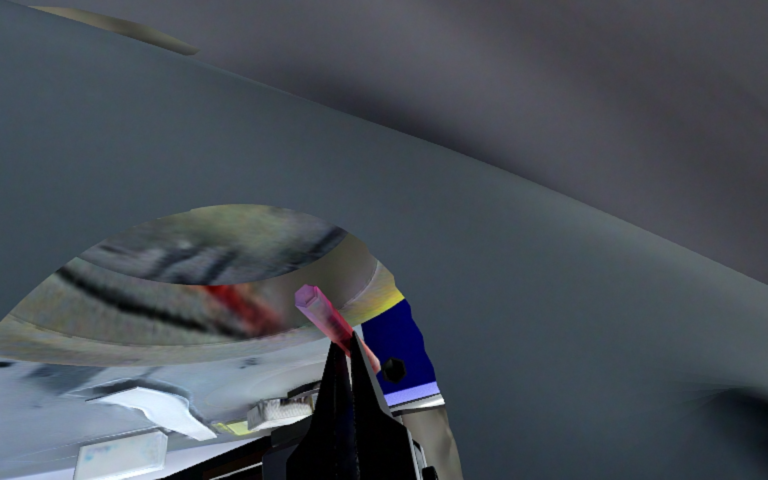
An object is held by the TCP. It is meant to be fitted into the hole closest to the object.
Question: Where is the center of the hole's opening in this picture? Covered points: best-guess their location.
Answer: (393, 370)
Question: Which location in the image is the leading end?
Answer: (373, 367)
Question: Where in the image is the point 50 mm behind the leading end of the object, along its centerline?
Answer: (324, 315)
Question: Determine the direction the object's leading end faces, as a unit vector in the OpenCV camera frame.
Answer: [0.25, 0.58, 0.77]
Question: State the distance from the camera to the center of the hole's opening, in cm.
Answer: 14.8 cm
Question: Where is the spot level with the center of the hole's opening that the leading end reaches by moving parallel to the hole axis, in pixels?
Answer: (374, 370)
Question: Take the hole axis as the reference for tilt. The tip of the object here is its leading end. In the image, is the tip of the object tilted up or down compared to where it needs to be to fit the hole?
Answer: down
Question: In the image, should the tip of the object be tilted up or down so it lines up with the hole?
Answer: up
